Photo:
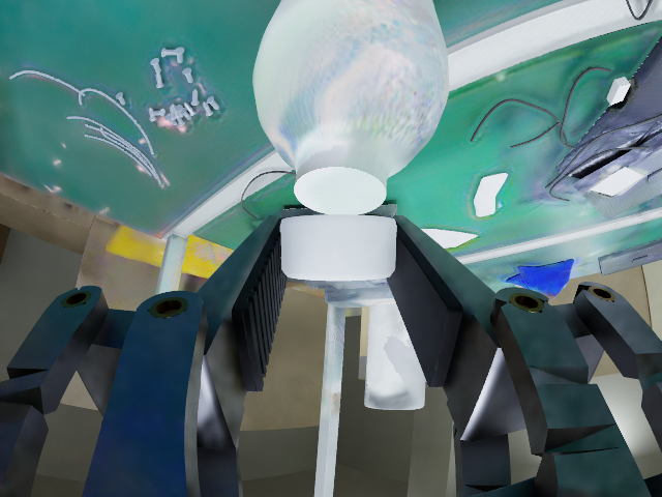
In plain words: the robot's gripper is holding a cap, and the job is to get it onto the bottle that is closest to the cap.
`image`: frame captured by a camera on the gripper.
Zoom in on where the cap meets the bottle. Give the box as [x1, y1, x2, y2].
[240, 110, 440, 310]
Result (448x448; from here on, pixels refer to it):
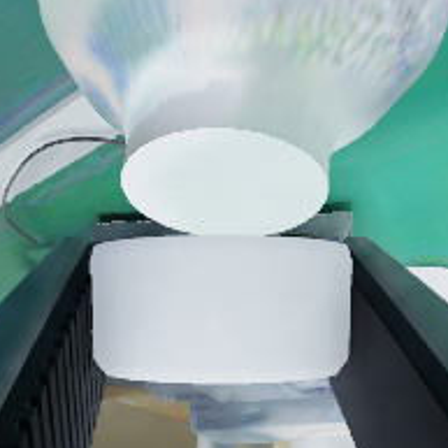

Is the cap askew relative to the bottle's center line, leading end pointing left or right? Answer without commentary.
left

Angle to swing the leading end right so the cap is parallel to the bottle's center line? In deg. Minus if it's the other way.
4

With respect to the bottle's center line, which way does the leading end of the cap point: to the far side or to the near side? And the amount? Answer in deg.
near side, 22°

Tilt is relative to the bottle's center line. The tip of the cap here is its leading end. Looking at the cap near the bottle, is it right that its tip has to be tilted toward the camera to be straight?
No

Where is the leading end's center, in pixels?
(220, 248)

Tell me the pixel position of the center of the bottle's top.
(224, 189)

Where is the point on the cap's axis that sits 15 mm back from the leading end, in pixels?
(220, 357)

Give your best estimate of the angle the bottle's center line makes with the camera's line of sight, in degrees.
58°

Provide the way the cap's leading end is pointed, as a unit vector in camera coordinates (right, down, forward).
[0.00, -1.00, 0.00]

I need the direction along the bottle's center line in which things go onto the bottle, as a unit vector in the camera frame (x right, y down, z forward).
[0.06, -0.93, 0.37]

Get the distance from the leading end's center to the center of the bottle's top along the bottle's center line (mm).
9.7 mm

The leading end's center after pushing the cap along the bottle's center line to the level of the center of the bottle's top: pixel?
(224, 189)

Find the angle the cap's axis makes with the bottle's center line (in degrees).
22°
